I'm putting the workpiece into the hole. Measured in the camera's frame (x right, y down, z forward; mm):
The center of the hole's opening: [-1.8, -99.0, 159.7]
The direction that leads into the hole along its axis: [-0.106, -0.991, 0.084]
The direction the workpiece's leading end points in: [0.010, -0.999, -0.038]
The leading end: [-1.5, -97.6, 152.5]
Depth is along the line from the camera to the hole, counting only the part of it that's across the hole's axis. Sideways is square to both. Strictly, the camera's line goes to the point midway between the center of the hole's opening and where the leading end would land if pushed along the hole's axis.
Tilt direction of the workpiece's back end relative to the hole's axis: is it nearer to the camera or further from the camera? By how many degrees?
7 deg further
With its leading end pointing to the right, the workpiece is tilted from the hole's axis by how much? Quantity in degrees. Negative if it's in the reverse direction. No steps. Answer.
7
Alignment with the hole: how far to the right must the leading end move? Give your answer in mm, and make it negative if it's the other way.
-0.6
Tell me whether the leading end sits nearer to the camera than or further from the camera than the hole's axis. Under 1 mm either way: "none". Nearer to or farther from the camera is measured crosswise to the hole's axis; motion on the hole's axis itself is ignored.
Nearer
